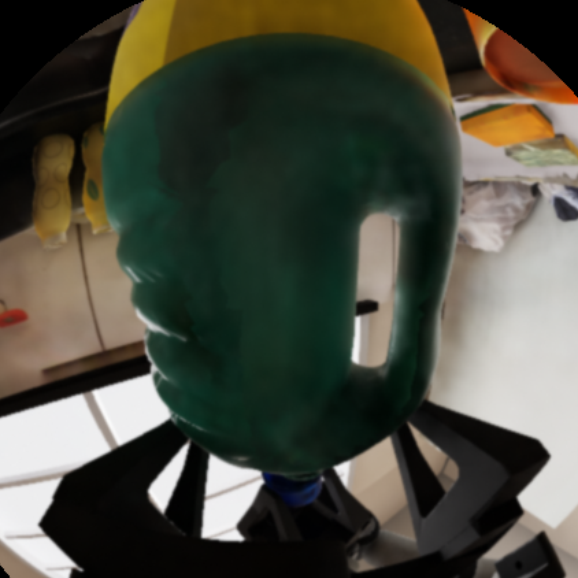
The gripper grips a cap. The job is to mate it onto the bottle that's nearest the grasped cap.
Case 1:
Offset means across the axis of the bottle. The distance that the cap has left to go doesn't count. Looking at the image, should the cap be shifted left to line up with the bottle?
No

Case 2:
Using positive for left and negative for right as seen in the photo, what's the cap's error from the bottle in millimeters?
+5 mm

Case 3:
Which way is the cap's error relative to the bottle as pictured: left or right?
Left

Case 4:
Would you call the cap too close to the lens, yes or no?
No
